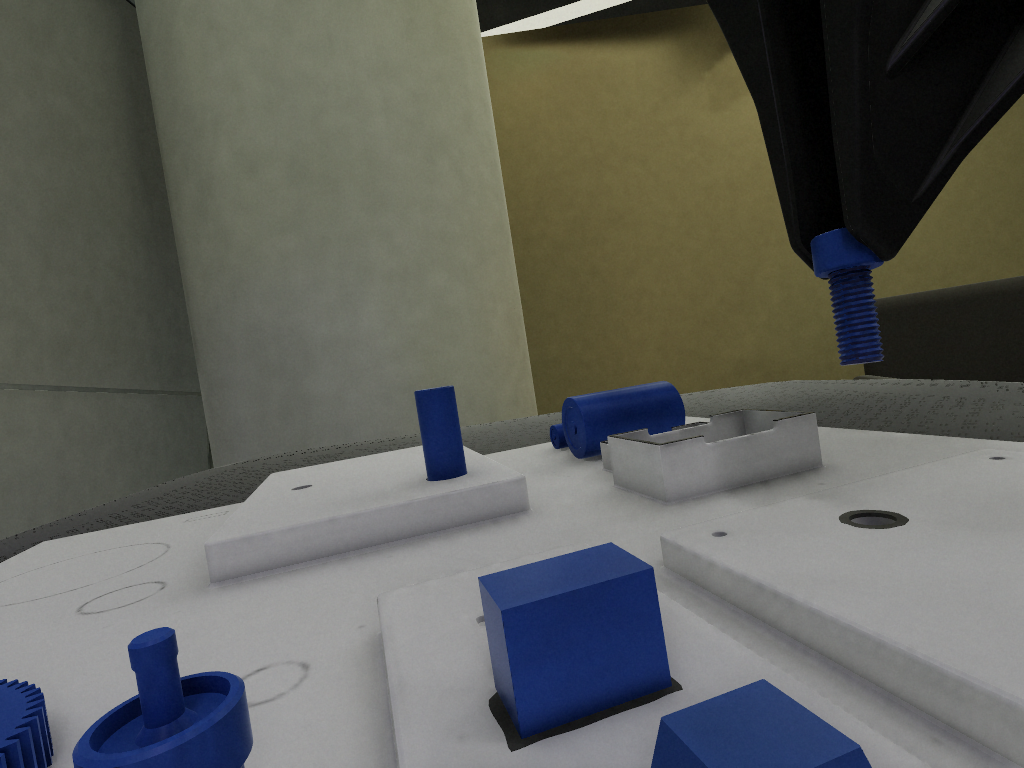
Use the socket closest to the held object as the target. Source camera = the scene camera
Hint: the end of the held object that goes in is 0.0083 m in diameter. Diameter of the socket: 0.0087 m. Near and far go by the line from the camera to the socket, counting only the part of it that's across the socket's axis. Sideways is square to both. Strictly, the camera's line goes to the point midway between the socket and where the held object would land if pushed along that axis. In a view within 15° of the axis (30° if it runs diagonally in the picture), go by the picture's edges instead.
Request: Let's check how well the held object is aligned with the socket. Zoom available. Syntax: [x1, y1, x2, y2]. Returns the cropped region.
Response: [554, 180, 1024, 650]
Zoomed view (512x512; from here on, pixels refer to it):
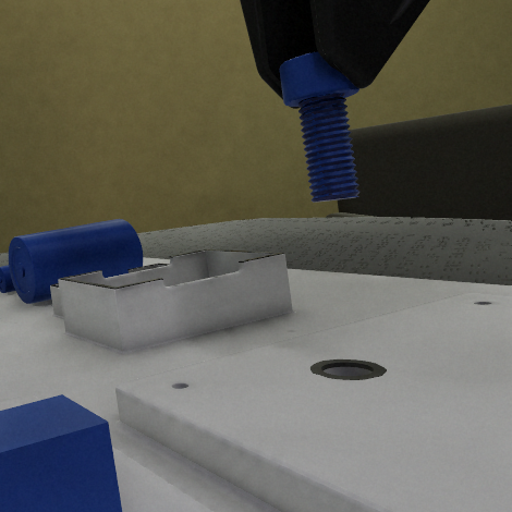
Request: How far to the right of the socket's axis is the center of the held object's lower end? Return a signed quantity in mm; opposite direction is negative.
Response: +1.8
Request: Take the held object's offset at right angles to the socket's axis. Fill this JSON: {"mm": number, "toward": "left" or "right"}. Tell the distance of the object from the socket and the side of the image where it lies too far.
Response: {"mm": 1.8, "toward": "right"}
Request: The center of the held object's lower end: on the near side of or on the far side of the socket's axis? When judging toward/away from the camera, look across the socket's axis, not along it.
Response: near side
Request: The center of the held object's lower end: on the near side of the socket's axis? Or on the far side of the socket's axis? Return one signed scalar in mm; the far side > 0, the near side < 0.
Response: -1.3
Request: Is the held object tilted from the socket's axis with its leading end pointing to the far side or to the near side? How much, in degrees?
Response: near side, 5.9°
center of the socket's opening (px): (346, 369)
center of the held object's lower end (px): (335, 199)
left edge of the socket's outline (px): (320, 368)
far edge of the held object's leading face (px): (335, 200)
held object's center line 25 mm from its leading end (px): (318, 73)
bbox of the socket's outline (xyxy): [321, 362, 373, 376]
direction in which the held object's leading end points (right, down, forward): [0.10, 0.99, -0.06]
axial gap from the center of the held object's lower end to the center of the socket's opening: 34.0 mm
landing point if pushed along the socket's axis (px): (357, 371)
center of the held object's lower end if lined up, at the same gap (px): (324, 200)
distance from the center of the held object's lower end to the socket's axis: 2.2 mm
